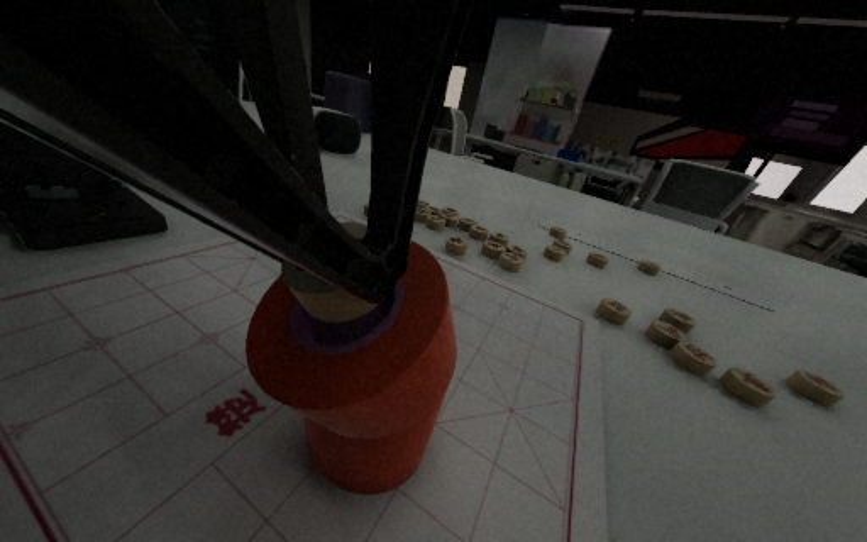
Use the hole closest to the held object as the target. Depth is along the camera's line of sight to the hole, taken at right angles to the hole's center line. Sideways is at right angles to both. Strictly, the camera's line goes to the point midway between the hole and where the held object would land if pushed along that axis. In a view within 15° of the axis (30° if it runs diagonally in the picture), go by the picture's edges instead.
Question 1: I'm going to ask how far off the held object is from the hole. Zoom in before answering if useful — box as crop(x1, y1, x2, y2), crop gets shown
crop(250, 190, 460, 400)
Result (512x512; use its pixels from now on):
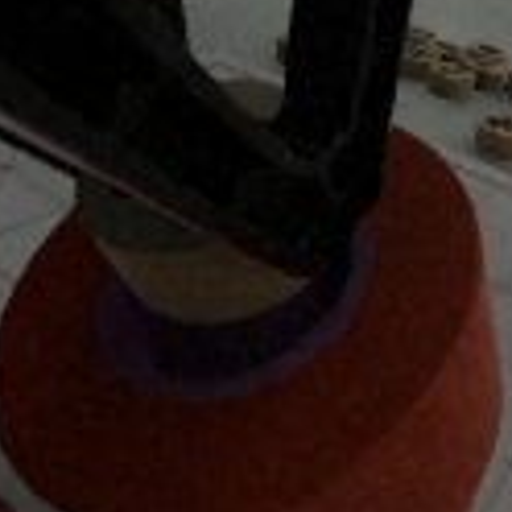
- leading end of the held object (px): (239, 232)
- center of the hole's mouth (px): (236, 268)
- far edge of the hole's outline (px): (196, 201)
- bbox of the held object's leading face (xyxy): [129, 155, 347, 327]
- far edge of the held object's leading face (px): (201, 172)
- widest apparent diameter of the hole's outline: 250 px
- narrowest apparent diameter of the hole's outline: 175 px
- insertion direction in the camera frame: [0.14, 0.66, 0.74]
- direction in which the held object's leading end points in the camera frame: [0.10, 0.66, 0.74]
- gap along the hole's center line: 4.0 mm
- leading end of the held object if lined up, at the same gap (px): (223, 247)
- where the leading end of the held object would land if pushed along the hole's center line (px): (252, 253)
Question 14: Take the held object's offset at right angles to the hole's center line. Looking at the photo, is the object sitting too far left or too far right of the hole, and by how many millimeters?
Too far right, 2.4 mm
